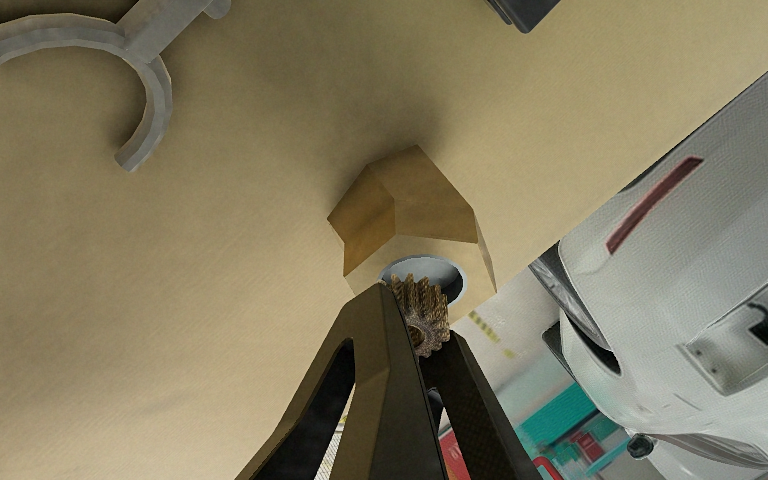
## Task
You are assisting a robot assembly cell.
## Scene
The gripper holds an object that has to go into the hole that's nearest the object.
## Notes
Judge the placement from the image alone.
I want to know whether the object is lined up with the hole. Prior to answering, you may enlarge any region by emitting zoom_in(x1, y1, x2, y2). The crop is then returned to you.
zoom_in(320, 160, 530, 370)
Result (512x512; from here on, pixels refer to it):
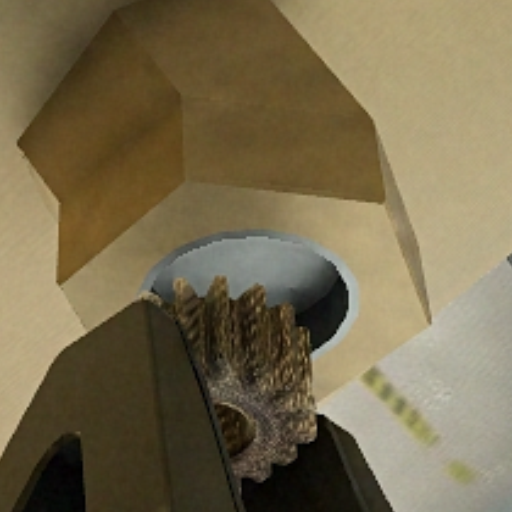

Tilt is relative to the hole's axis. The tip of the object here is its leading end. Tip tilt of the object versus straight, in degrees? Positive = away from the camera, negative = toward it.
+5.1°

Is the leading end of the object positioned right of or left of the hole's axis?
left

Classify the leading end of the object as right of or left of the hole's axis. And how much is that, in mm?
left, 4.5 mm

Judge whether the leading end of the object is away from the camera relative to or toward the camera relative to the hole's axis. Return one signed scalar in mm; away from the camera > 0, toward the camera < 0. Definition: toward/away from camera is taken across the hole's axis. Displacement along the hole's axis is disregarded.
-3.5
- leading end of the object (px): [206, 351]
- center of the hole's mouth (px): [247, 306]
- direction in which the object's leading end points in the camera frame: [0.00, -0.64, 0.76]
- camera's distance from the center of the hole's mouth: 17.4 cm
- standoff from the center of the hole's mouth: 8.6 mm
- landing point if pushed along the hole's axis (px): [204, 287]
